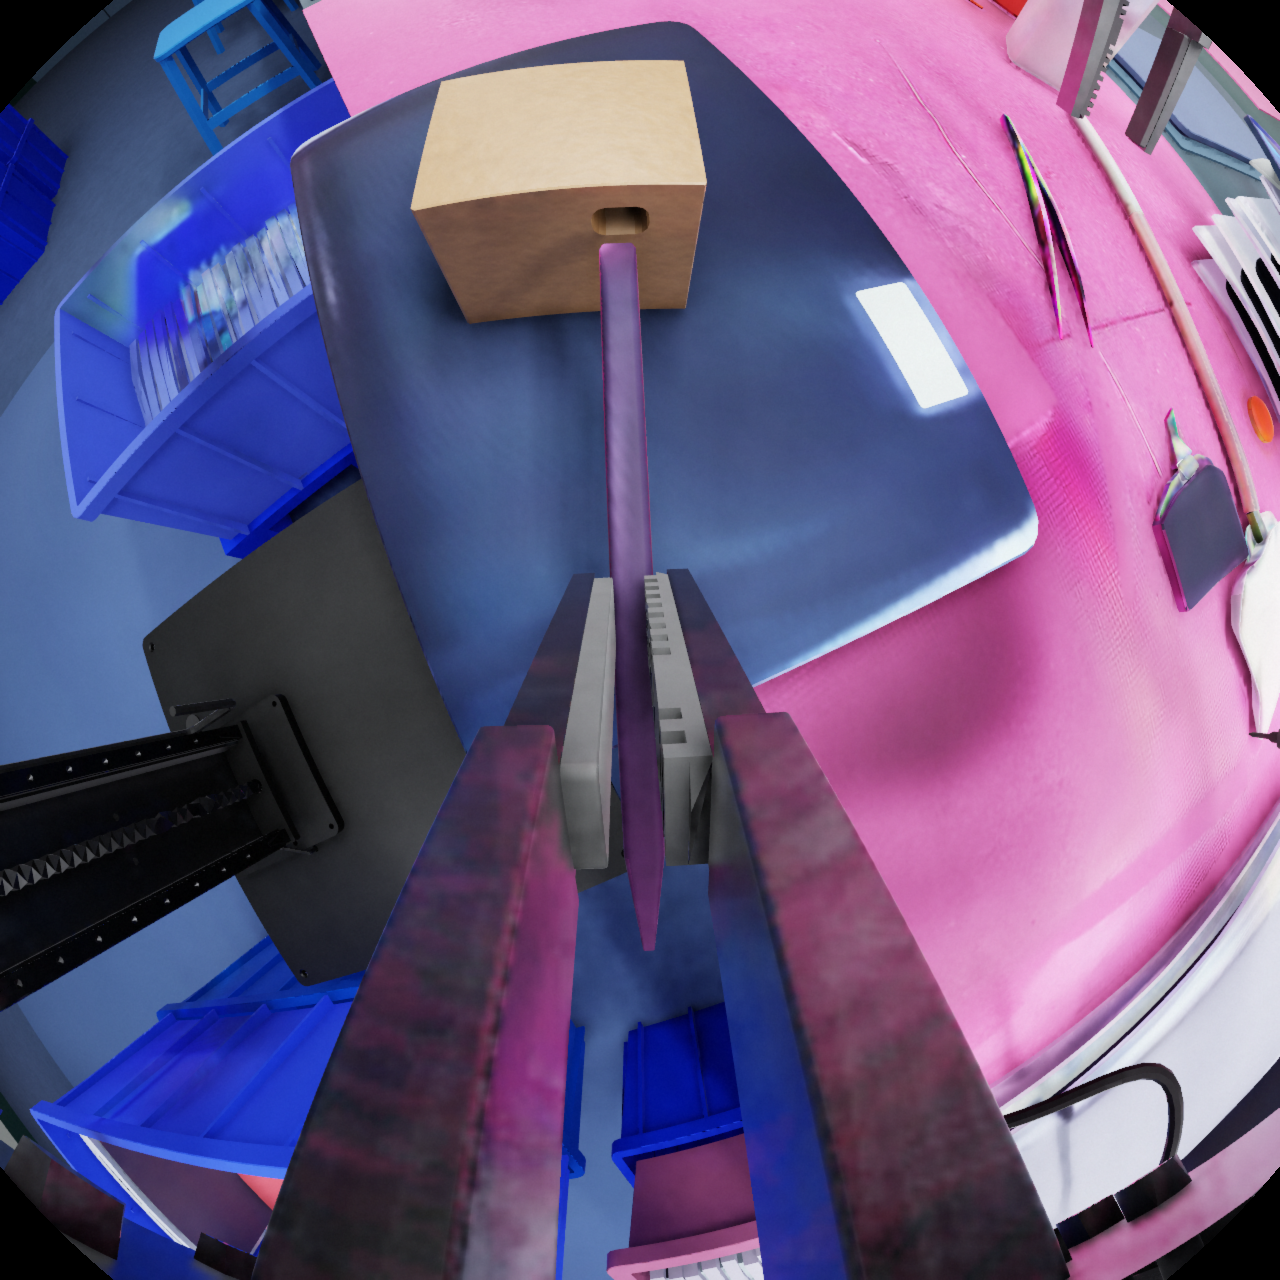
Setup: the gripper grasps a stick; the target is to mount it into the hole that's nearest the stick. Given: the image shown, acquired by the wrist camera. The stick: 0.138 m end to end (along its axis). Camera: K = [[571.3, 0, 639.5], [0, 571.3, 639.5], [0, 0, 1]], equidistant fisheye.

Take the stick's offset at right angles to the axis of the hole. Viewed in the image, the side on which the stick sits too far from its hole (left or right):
Left
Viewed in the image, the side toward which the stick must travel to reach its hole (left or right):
Right
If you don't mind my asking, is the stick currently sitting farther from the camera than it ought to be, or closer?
closer
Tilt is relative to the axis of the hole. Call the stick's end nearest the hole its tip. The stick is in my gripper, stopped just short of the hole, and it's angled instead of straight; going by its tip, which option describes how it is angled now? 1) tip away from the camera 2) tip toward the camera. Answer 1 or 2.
2
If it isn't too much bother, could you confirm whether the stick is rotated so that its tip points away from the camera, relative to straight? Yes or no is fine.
No
